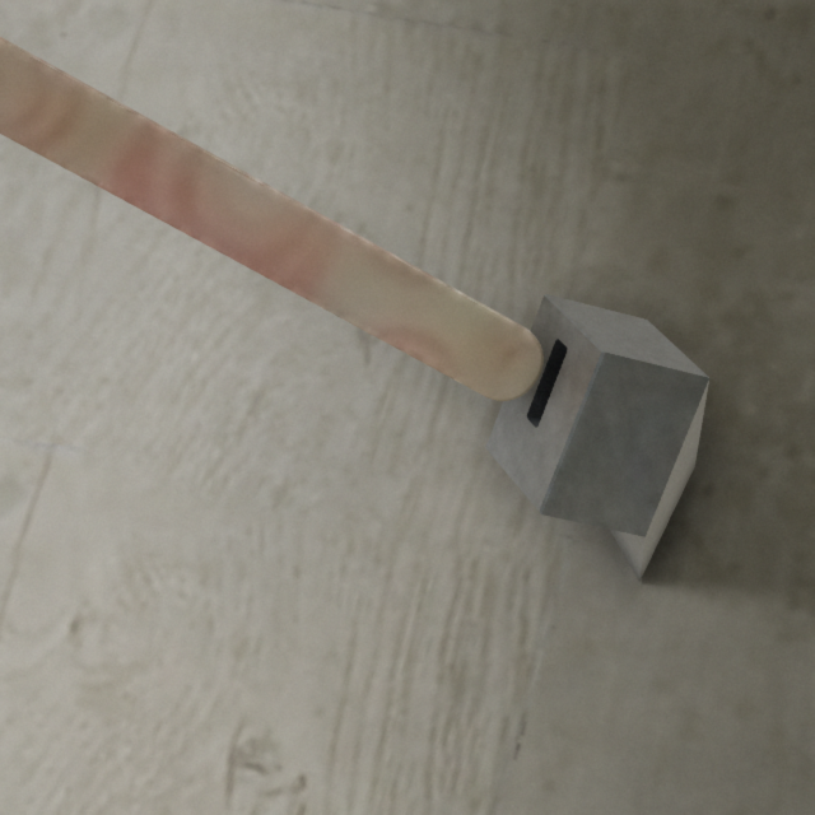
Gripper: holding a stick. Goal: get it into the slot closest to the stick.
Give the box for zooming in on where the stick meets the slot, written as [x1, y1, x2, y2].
[310, 140, 620, 450]
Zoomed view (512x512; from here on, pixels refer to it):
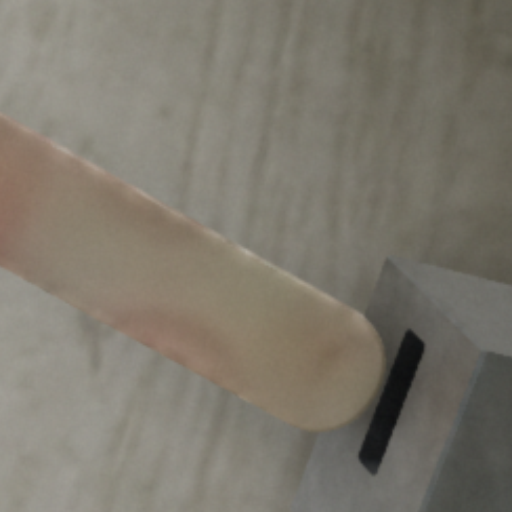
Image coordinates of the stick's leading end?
(371, 394)
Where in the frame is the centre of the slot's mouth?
(391, 402)
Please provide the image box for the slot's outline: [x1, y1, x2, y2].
[357, 326, 426, 478]
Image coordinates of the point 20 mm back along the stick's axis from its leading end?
(220, 311)
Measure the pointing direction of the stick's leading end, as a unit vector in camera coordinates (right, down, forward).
[0.83, 0.45, 0.32]
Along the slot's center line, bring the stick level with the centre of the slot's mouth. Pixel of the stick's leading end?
(392, 399)
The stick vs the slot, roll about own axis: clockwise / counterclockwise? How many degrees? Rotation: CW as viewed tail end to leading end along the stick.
1° counterclockwise
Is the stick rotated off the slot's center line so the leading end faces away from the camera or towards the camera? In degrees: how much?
5° towards
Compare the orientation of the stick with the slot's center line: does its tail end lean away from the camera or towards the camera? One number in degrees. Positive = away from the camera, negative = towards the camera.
5
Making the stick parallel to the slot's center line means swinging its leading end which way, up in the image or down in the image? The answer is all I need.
up
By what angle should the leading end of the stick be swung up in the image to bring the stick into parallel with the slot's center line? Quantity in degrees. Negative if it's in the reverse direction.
14
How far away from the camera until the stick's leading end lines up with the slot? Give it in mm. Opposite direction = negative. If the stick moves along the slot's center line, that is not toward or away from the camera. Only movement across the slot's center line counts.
0.1
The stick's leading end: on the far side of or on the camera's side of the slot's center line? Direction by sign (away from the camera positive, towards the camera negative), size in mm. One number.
-0.1
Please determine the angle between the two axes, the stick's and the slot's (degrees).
15
